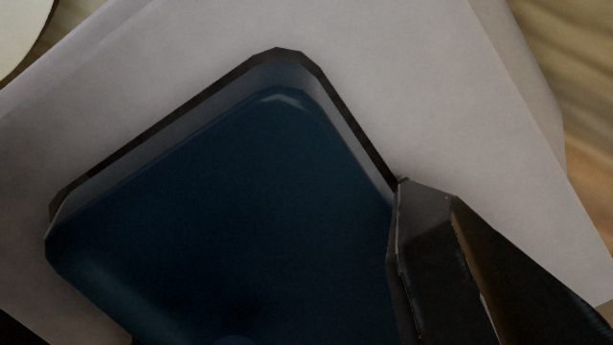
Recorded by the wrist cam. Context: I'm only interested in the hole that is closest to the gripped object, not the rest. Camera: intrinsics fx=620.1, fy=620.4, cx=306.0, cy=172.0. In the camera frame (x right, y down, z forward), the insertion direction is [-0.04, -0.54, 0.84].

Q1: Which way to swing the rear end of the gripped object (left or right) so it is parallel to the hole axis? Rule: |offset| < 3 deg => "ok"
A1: ok
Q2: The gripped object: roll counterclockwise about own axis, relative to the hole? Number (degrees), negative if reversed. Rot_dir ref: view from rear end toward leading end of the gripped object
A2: -1
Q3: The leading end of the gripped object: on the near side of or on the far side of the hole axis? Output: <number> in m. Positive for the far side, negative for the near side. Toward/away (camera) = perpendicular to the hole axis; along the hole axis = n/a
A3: -0.0024
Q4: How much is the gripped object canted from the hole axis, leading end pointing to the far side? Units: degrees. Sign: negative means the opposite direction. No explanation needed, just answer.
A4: 1
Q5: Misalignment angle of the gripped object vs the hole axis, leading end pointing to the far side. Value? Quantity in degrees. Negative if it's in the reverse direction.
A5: 1
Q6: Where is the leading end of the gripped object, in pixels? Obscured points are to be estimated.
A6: (279, 259)
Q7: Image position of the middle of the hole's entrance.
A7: (280, 260)
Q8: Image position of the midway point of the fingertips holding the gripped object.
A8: (272, 268)
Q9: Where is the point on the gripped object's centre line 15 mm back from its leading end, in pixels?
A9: (280, 324)
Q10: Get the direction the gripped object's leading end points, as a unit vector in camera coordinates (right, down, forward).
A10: [-0.05, -0.51, 0.86]
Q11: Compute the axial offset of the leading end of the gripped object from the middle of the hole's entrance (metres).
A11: 0.0026 m
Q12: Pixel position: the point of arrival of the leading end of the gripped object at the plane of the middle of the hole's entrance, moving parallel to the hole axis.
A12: (279, 250)
